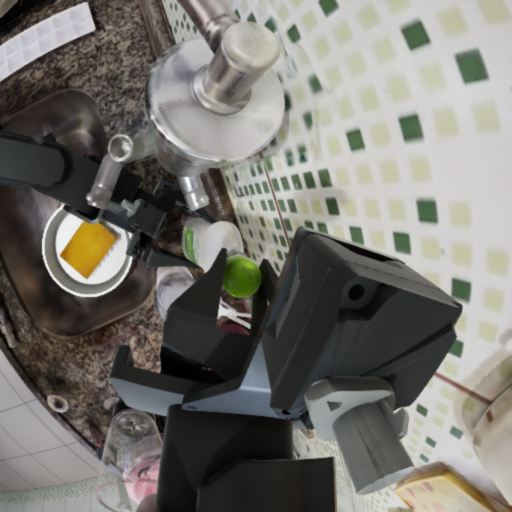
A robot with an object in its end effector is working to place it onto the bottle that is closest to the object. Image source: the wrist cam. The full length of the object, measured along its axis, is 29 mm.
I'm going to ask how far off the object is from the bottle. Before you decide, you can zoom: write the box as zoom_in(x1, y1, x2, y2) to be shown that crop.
zoom_in(180, 210, 280, 310)
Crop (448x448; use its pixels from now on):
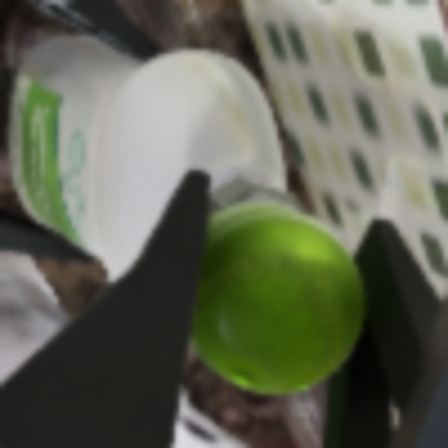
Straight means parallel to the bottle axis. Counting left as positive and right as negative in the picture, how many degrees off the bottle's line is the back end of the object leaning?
12°
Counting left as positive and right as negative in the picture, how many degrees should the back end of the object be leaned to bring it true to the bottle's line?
-12°
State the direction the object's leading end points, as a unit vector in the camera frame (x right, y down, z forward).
[-0.19, -0.07, 0.98]
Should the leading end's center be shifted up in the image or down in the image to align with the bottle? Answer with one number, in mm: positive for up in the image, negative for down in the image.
-2.9
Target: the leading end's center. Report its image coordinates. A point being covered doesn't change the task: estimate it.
(256, 284)
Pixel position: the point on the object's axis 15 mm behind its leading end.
(268, 298)
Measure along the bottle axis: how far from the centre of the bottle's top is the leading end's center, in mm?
47.4 mm
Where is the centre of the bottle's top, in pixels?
(262, 236)
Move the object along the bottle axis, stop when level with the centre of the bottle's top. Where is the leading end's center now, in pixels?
(179, 229)
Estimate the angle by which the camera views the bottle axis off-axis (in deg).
22
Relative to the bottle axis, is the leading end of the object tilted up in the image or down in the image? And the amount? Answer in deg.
6° down
